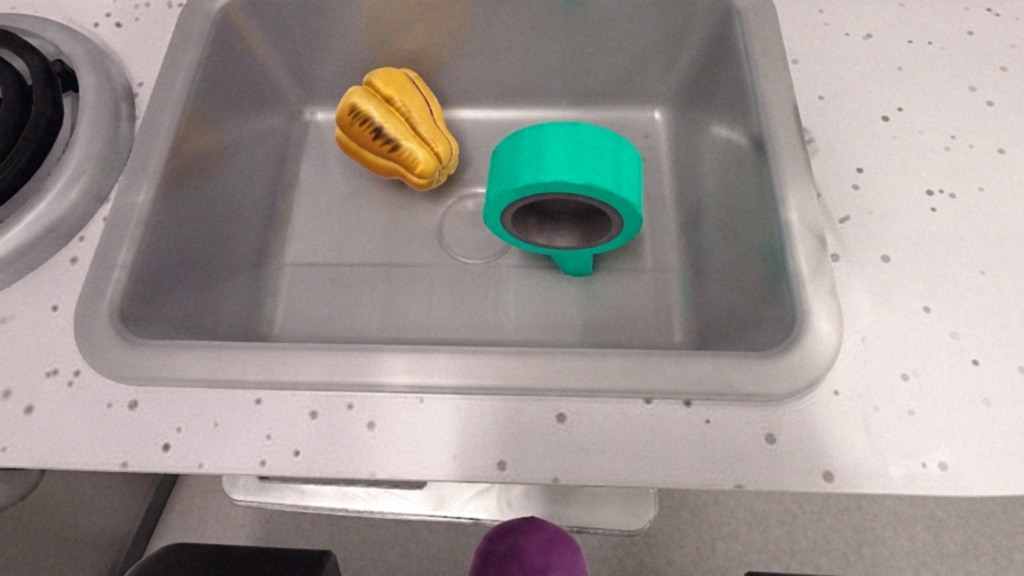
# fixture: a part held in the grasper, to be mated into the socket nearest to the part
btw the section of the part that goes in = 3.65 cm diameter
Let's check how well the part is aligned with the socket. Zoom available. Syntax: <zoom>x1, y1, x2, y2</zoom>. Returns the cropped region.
<zoom>330, 86, 820, 576</zoom>
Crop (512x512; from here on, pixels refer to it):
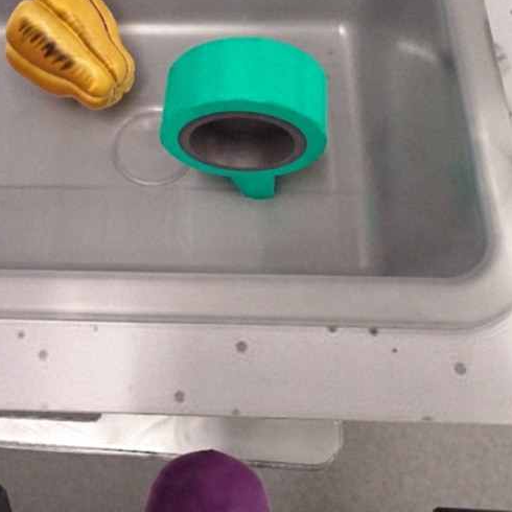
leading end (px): (212, 449)
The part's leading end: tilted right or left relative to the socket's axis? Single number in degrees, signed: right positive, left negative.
-1
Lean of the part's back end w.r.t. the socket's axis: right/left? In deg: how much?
1 degree right
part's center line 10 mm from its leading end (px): (209, 486)
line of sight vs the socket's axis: 63 degrees
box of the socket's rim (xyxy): [188, 117, 295, 167]
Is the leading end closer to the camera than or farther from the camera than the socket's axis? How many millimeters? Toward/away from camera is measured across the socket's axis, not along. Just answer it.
0.7 mm closer
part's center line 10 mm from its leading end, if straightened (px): (209, 486)
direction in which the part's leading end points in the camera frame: [0.09, -0.94, 0.32]
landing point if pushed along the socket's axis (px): (235, 143)
